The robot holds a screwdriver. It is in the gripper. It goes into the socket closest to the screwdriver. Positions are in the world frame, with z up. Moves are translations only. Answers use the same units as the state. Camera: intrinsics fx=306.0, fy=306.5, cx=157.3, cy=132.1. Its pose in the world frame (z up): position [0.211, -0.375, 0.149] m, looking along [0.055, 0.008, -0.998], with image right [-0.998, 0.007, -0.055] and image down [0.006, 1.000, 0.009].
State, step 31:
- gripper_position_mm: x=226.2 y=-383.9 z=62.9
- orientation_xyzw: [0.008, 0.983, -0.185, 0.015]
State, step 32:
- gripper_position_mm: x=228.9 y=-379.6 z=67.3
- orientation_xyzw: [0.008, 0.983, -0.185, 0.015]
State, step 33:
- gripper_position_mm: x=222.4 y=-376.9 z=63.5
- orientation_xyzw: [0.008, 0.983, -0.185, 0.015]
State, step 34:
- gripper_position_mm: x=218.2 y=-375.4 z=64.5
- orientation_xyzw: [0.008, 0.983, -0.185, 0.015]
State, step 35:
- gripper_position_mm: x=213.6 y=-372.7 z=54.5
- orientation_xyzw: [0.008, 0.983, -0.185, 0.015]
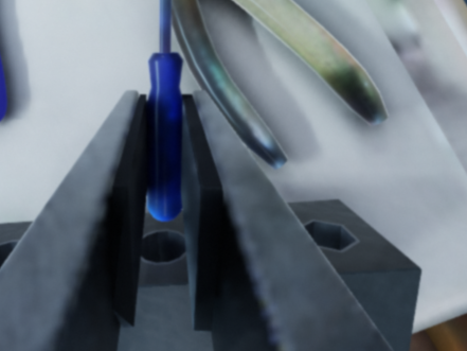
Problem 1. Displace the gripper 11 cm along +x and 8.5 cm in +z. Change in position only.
x=110.0 y=0.0 z=85.0
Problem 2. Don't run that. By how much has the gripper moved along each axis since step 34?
x=-4.6 y=2.7 z=-10.0
